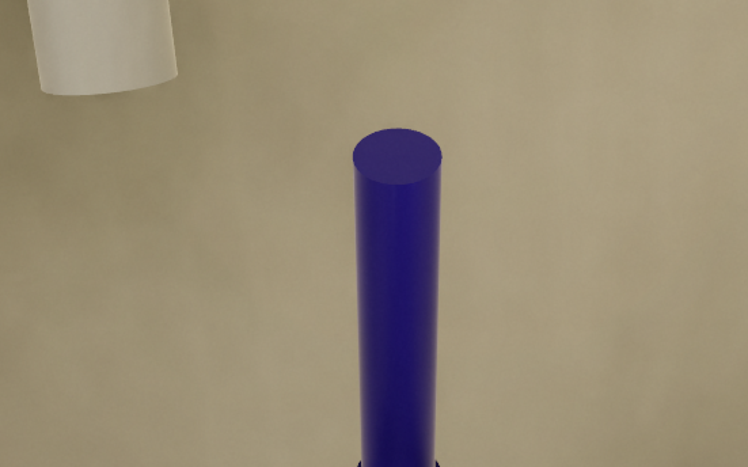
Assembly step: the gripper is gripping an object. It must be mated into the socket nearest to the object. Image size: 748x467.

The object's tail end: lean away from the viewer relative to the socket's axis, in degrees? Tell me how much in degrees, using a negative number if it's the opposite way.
24
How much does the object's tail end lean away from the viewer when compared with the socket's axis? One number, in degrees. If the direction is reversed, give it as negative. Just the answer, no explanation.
24
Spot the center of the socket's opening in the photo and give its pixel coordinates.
[110, 80]
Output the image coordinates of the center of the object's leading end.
[397, 155]
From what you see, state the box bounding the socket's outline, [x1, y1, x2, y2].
[53, 69, 166, 92]
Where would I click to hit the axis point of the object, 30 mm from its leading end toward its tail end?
[398, 433]
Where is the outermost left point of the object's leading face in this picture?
[352, 160]
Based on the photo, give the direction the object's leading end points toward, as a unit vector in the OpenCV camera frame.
[0.02, -0.78, -0.62]
